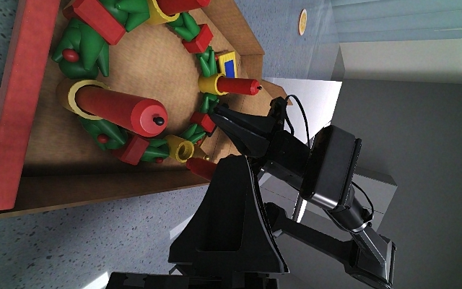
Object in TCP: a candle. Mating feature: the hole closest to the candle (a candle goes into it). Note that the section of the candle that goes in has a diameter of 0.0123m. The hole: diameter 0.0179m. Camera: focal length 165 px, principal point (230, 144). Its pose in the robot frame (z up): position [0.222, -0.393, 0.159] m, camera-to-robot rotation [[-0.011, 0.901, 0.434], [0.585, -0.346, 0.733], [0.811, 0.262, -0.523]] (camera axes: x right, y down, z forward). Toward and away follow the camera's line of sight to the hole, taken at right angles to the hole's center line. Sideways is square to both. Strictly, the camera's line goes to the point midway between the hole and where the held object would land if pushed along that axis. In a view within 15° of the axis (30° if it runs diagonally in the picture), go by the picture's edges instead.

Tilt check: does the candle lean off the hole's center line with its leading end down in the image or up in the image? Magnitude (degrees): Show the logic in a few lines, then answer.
Leading end at (190, 162)
30 mm back along its center line: (211, 171)
If it were straight, that would be at (212, 173)
The difference has a component of 1.0 px up in the image
At about 1.13 px/mm, that's 1.0 / 1.13 = 0.9 mm
Its back end leans asin(0.9 / 30) = 2° that way, so its leading end points down in the image
Final answer: down, 2°
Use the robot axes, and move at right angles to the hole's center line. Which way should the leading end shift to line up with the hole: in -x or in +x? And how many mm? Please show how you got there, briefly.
Move down in the image ≈ -8.2 mm, along [0.74, -0.67, 0.00]
Move away from the camera ≈ -0.1 mm, along [0.67, 0.74, 0.00]
x: -8.2 × 0.74 + -0.1 × 0.67 = -6.1 mm
Final answer: -x, 6.1 mm
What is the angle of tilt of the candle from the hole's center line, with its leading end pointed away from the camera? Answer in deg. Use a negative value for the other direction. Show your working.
If it were straight, the candle would be seen about 48° from end-on
It's seen about 42° from end-on
Its back end leans 48 - 42 = 6° toward the camera, so its leading end points away from the camera
Final answer: 6
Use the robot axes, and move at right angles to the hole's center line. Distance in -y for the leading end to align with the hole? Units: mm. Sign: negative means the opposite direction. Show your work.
Move down in the image ≈ -8.2 mm, along [0.74, -0.67, 0.00]
Move away from the camera ≈ -0.1 mm, along [0.67, 0.74, 0.00]
y: -8.2 × -0.67 + -0.1 × 0.74 = 5.4 mm
Final answer: -5.4
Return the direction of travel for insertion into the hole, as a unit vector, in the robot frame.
[0.00, 0.00, -1.00]
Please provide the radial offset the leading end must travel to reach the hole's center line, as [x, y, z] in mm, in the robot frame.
[-6.1, 5.5, 0.0]
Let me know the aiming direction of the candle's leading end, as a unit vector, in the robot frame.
[0.09, 0.06, -0.99]
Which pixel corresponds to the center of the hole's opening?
(185, 151)
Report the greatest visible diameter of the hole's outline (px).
18 px
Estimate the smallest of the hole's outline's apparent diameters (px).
13 px
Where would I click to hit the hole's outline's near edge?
(179, 148)
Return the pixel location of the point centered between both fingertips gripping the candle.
(239, 166)
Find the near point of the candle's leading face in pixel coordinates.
(185, 160)
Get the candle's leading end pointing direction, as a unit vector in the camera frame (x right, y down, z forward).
[-0.77, -0.20, 0.60]
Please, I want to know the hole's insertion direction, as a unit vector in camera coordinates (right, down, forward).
[-0.81, -0.26, 0.52]
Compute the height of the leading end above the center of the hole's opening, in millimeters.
12.6 mm
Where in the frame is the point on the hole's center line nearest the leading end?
(193, 155)
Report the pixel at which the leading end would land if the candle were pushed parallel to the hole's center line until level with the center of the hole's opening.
(182, 158)
